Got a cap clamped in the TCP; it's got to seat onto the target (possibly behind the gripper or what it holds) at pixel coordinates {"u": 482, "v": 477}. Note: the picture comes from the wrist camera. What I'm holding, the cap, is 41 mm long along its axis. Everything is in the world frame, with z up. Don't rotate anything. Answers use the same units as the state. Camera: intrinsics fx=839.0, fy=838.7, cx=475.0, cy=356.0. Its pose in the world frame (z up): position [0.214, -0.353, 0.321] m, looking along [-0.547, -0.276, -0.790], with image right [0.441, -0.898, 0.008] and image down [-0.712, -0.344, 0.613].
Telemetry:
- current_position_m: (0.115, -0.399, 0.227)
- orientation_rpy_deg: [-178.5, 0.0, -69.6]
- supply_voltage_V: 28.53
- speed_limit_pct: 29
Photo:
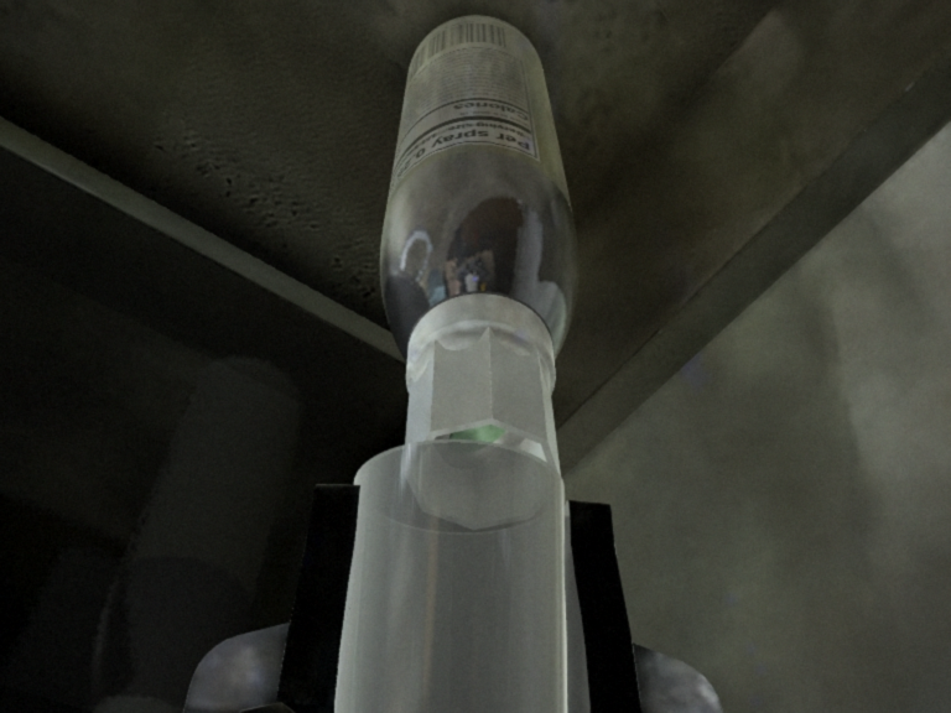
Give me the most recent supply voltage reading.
28.53 V
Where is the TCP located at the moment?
(0.115, -0.399, 0.227)
